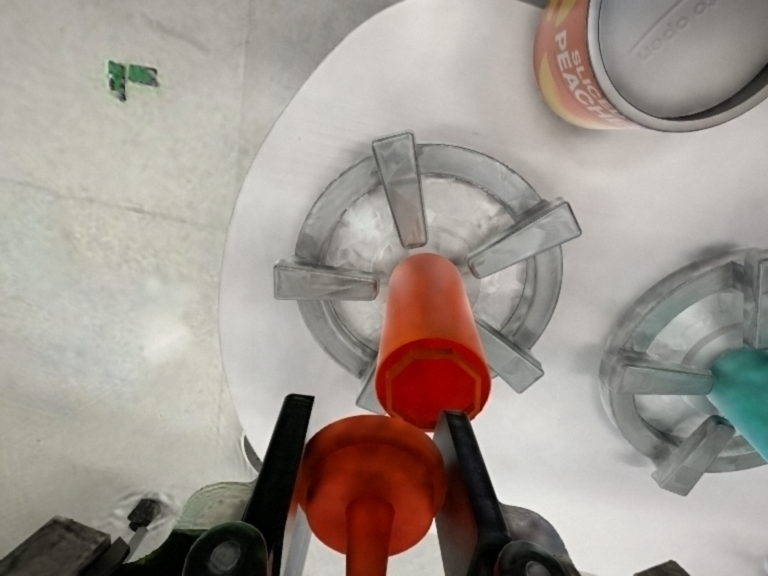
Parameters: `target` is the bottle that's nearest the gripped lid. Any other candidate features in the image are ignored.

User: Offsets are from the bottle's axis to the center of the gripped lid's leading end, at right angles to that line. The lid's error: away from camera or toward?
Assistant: Away from the camera.
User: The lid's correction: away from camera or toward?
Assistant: Toward the camera.
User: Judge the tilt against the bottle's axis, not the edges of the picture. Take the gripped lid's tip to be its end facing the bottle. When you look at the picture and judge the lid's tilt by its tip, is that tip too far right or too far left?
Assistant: The tip is too far left.
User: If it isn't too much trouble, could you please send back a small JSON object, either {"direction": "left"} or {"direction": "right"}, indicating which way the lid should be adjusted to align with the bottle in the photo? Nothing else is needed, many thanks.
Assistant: {"direction": "right"}
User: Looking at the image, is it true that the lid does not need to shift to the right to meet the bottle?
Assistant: No
